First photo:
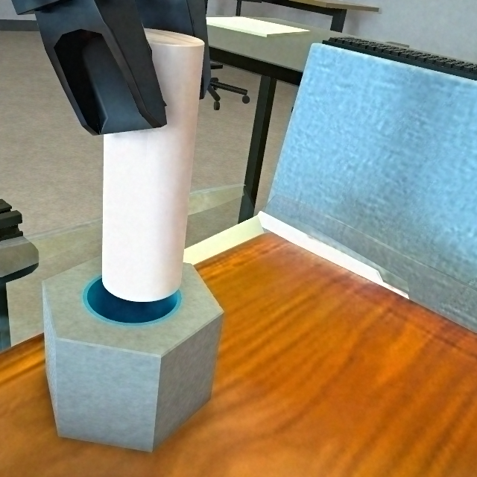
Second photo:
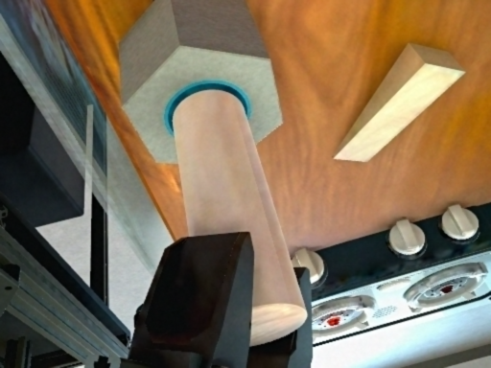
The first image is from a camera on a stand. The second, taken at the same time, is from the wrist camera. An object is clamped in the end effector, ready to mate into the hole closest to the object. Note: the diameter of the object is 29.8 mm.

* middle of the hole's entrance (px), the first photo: (133, 295)
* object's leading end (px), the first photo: (142, 279)
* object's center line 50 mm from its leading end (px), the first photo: (149, 156)
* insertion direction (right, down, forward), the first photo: [-0.14, 0.87, 0.47]
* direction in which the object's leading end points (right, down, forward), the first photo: [-0.13, 0.87, 0.47]
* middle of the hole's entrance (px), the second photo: (208, 116)
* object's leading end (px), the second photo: (209, 118)
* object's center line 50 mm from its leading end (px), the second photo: (231, 217)
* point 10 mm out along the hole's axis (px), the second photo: (212, 132)
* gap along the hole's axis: 5.8 mm
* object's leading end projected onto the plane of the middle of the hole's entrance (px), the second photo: (206, 109)
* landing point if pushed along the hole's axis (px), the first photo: (141, 292)
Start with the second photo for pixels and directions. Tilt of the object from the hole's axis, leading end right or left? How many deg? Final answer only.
right, 0.3°
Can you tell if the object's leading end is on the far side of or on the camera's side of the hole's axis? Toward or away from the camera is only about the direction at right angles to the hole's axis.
camera's side
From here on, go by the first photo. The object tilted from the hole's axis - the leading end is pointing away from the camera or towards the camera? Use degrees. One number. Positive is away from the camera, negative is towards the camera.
-0.1
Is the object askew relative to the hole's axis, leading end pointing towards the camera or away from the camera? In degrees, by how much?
towards, 0.1°
